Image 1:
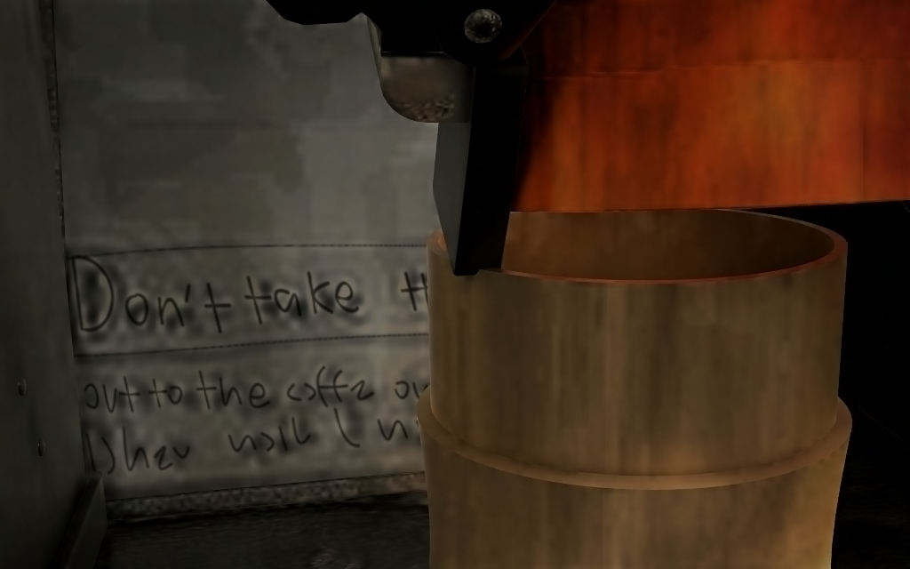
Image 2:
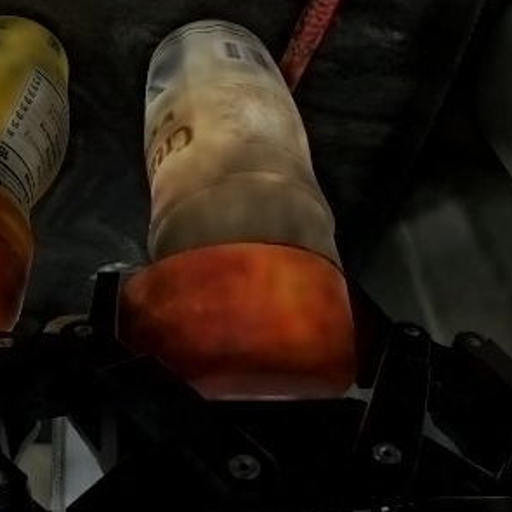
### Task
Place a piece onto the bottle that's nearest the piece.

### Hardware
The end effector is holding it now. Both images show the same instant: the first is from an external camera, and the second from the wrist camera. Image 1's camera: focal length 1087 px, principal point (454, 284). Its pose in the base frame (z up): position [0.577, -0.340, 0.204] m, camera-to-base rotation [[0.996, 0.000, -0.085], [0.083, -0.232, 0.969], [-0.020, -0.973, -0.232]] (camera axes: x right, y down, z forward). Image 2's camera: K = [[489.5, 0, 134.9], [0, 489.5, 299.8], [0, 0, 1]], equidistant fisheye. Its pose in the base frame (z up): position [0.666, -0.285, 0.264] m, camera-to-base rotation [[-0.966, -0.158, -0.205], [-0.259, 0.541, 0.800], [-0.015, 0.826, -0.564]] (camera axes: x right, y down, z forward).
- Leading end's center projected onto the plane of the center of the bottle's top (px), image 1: (713, 245)
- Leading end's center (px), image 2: (231, 305)
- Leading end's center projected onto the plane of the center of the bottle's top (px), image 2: (229, 287)
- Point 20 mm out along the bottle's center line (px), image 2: (258, 355)
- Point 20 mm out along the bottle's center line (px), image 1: (633, 116)
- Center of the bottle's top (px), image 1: (631, 236)
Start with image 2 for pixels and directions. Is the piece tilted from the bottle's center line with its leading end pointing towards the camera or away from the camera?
Towards
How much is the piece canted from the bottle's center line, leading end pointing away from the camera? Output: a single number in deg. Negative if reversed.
-7
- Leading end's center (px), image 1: (715, 199)
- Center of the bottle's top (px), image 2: (251, 306)
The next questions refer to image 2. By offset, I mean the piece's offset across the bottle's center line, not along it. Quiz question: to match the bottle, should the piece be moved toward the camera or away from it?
Away from it
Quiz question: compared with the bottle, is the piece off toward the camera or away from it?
Toward it
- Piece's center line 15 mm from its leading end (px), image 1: (713, 103)
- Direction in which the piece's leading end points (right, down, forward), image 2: [0.02, -0.89, 0.45]
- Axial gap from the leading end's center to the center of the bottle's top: 7.5 mm
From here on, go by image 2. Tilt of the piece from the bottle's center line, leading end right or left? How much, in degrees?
2° right
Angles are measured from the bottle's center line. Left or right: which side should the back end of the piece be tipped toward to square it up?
Right
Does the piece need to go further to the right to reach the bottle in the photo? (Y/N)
Y
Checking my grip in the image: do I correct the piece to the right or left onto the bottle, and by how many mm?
Right, 6.8 mm
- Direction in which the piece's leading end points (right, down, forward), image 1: [0.04, 0.99, 0.10]
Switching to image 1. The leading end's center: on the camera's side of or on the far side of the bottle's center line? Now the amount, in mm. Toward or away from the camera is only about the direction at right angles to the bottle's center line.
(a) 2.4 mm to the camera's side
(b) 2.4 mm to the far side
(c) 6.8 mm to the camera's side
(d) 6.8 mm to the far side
c
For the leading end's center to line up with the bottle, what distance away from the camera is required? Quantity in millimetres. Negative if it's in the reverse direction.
6.8
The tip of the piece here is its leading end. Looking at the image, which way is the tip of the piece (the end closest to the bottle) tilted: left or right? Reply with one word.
right
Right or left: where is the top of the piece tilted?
left
